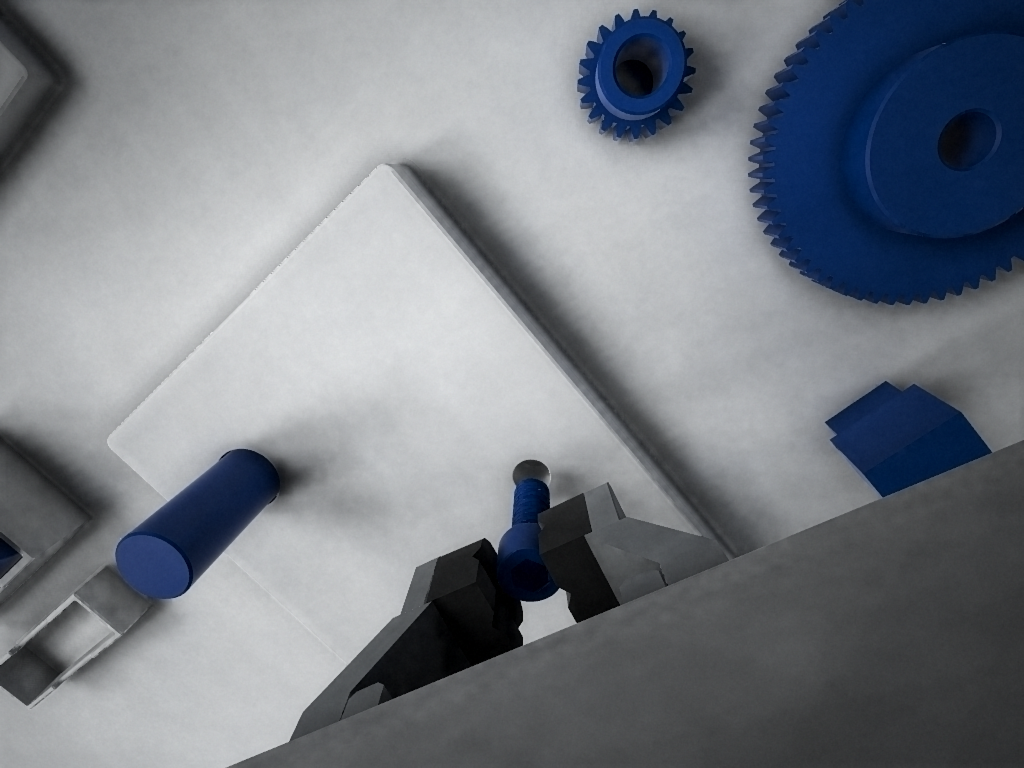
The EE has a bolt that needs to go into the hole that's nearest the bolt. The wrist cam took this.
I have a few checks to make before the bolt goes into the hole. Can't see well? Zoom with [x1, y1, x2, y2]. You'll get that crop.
[460, 430, 600, 570]
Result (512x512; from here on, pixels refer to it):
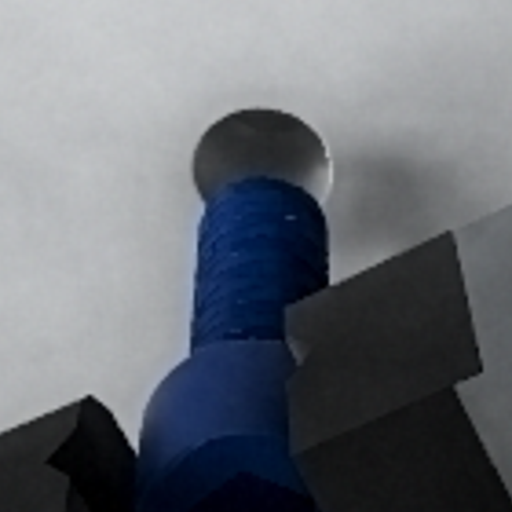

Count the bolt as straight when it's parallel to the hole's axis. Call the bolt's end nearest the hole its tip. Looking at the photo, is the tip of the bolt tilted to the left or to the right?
To the left.

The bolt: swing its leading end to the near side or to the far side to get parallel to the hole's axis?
far side

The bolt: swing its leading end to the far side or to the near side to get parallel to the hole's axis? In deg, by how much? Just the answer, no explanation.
far side, 2 deg

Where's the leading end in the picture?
(263, 226)

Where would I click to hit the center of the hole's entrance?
(262, 171)

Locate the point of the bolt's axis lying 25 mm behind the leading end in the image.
(256, 491)

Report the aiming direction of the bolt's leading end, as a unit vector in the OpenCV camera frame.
[0.05, -0.38, 0.93]

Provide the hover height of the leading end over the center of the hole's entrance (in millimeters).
7.0 mm

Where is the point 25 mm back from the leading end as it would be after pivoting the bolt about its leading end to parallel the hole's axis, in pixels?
(232, 475)

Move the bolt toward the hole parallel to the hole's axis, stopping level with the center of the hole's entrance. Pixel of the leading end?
(270, 172)
